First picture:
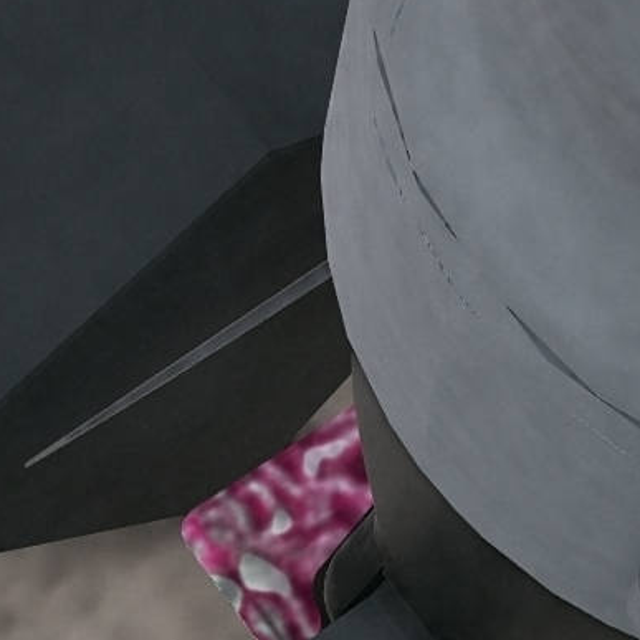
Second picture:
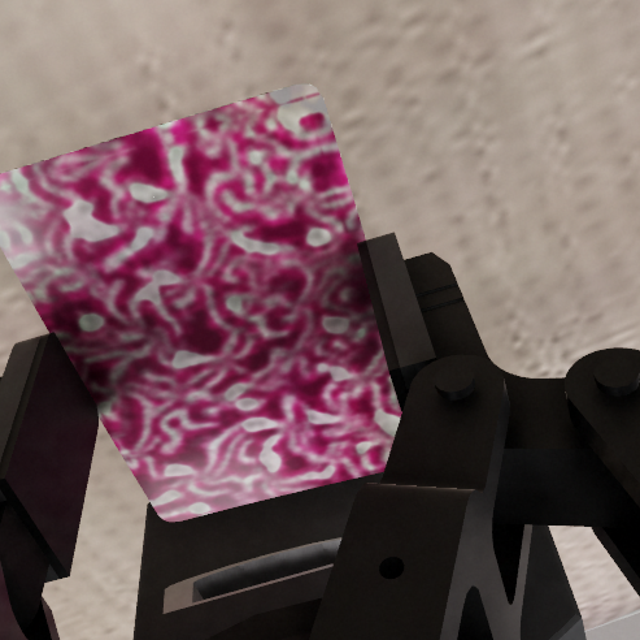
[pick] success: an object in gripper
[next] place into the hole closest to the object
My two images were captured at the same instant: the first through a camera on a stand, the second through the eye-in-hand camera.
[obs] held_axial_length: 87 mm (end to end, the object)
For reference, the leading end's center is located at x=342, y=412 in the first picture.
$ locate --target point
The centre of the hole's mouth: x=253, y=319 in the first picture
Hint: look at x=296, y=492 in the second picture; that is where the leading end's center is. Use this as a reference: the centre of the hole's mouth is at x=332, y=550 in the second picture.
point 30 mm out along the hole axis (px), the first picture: x=381, y=483
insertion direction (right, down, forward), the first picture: [-0.58, -0.75, 0.30]
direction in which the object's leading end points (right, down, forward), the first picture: [-0.58, -0.76, 0.30]
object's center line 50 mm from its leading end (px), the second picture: x=216, y=313
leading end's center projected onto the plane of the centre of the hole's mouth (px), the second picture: x=319, y=543
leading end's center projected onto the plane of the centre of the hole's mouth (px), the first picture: x=267, y=317

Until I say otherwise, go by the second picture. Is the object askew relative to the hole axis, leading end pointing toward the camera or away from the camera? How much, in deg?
0°

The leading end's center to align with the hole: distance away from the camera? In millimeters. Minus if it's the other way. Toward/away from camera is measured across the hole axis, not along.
-3.4

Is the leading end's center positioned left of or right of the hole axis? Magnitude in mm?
left, 1.9 mm

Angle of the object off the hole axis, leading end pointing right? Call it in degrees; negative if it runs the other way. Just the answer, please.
-1

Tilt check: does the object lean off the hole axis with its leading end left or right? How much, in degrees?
left, 1°

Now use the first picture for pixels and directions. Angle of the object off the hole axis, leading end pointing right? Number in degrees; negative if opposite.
1
